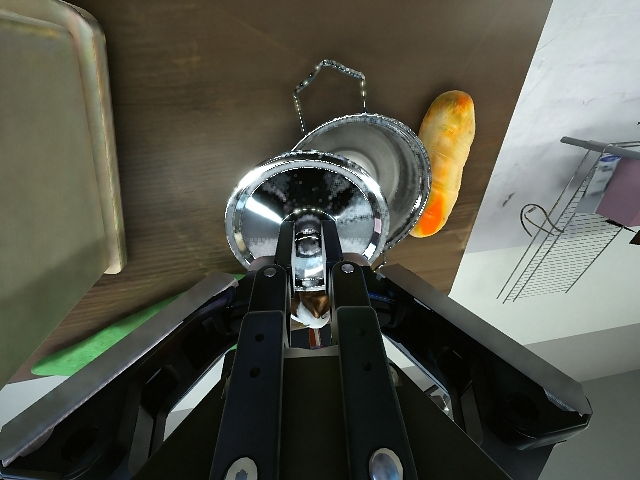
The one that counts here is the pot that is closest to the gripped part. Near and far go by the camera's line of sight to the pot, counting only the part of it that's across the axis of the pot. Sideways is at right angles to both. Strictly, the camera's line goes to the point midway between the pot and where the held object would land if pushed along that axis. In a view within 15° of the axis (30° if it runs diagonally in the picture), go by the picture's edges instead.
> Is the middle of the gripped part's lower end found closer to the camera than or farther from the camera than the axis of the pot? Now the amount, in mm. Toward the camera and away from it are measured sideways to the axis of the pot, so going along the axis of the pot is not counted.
2.8 mm farther

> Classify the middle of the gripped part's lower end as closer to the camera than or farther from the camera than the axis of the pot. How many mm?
2.8 mm farther

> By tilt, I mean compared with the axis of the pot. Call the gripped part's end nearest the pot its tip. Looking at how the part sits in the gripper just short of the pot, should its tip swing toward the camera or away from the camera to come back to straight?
Its tip should swing 2° toward the camera.

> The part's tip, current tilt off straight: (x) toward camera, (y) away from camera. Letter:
y

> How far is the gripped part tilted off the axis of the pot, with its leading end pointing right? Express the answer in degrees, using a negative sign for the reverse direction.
5

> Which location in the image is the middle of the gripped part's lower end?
(308, 232)

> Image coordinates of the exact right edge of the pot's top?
(432, 172)

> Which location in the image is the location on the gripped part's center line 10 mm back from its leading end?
(309, 241)

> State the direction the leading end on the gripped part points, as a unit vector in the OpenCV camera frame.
[-0.06, -0.57, 0.82]

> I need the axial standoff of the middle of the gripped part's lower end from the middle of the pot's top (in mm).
6.8

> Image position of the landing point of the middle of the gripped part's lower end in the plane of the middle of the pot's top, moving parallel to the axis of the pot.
(307, 226)

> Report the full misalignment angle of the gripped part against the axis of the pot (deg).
5
